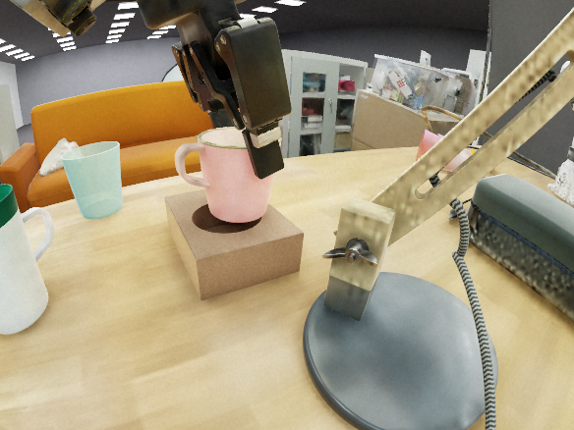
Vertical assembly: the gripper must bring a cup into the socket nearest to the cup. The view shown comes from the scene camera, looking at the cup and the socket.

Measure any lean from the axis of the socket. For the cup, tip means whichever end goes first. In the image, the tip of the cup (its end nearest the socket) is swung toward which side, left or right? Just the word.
left

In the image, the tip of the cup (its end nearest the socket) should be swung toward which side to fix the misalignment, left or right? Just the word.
right

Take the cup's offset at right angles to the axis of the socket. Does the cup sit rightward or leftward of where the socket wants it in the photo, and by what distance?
Rightward, 10 mm

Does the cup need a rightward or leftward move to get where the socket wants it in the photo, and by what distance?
Leftward, 10 mm

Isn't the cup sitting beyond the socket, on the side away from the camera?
Yes

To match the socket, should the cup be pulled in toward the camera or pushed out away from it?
Pulled in

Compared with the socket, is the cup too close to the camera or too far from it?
Too far

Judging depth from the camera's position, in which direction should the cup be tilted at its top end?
Away from the camera's position

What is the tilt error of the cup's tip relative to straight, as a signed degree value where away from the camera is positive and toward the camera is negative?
+2°
